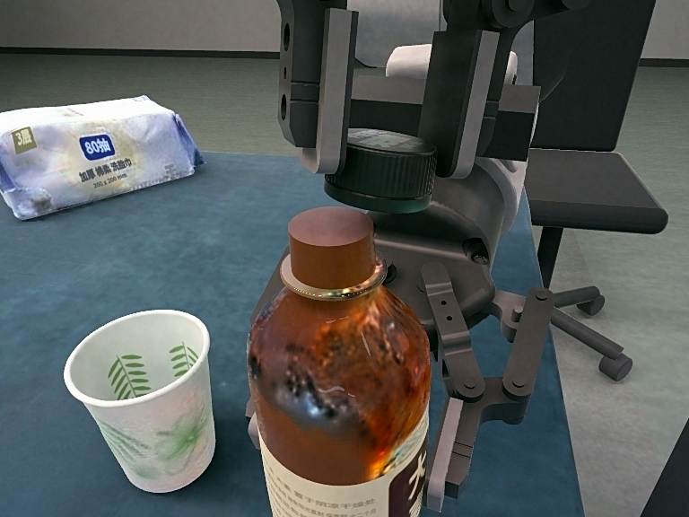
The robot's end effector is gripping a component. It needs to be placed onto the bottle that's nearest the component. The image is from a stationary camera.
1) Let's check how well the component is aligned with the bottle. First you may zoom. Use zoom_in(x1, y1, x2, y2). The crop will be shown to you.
zoom_in(210, 60, 500, 350)
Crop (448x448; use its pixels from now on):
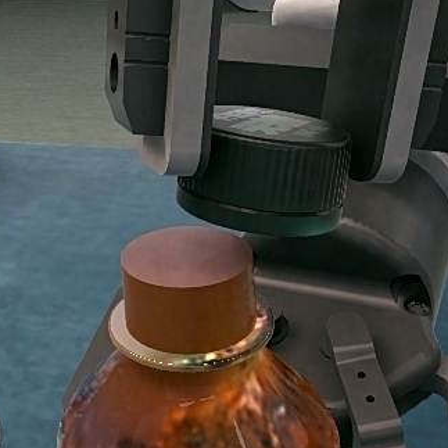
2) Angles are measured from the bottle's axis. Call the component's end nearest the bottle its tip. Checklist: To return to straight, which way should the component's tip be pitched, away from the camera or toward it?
The tip should be pitched 7° away from the camera.
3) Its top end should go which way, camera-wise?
Toward the camera.
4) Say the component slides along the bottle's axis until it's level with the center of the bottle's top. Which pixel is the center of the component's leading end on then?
(256, 248)
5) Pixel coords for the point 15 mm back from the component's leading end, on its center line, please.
(270, 127)
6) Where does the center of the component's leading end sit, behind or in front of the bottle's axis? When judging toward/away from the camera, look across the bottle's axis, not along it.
Behind
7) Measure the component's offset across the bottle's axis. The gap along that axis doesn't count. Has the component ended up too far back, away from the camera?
Yes
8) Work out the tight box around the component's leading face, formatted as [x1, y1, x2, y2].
[175, 183, 339, 237]
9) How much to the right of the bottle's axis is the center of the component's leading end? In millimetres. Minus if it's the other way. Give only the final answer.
+13
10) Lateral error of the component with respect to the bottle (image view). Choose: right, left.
Right
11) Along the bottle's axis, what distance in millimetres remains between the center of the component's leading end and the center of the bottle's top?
8 mm
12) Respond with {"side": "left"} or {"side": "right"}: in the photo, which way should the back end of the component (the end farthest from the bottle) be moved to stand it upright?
{"side": "left"}
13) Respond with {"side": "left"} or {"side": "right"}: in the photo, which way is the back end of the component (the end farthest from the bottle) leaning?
{"side": "right"}
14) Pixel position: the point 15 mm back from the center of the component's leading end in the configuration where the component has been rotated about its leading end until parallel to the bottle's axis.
(259, 129)
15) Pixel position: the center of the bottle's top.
(186, 254)
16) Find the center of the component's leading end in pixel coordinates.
(257, 208)
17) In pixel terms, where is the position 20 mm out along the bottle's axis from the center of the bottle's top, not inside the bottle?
(183, 153)
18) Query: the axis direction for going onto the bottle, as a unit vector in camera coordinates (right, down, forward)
[0.02, 0.86, 0.52]
